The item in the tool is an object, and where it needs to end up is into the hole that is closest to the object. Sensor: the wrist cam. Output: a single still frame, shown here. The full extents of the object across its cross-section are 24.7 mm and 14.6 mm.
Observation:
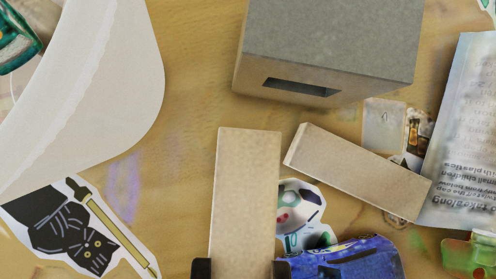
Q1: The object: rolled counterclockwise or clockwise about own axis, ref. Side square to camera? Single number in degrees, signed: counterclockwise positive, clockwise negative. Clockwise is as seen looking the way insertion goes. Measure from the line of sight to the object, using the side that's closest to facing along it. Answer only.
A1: -6

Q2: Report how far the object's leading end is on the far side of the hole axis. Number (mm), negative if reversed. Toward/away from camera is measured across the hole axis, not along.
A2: -6

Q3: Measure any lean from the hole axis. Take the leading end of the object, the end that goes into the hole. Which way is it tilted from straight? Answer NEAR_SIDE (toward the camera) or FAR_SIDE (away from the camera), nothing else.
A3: FAR_SIDE

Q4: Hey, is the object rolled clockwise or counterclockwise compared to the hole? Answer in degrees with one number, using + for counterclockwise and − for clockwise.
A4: -1

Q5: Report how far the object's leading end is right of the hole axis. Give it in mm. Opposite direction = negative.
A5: -18

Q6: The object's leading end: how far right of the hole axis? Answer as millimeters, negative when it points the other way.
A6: -18

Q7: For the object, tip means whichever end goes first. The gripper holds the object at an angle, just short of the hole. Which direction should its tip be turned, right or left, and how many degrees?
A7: Right, 5 degrees

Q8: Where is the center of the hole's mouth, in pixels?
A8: [299, 88]

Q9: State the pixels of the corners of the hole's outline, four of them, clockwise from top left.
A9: [268, 76], [342, 90], [325, 97], [261, 86]

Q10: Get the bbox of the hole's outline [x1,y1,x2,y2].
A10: [261, 76, 342, 97]

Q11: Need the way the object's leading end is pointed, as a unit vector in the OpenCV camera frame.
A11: [0.07, -0.99, 0.09]

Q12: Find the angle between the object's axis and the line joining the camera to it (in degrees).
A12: 83°

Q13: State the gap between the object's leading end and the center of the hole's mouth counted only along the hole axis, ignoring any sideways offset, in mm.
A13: 22 mm

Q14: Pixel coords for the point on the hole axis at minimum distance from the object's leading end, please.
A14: [291, 138]

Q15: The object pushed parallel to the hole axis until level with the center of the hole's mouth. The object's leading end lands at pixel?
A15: [257, 78]

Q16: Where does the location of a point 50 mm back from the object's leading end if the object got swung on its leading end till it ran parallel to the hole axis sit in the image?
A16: [229, 253]

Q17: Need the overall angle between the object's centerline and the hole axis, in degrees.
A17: 6°
